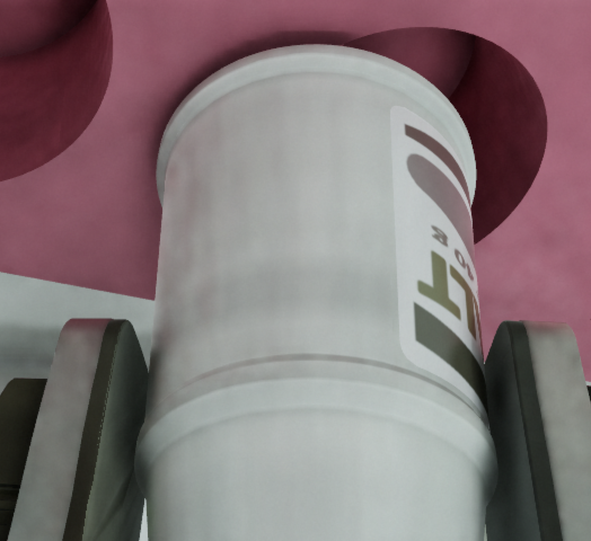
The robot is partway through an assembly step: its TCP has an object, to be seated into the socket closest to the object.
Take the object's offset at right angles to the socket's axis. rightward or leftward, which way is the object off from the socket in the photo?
leftward
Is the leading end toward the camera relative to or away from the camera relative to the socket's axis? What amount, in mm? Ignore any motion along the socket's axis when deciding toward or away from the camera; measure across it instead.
6.8 mm toward
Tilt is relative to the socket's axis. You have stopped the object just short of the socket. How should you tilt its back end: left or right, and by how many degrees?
Right, 10°
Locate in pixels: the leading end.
x=314, y=181
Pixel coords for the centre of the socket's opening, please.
x=393, y=170
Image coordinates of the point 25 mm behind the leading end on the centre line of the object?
x=312, y=311
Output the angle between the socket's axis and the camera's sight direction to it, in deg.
41
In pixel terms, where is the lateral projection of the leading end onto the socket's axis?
x=400, y=190
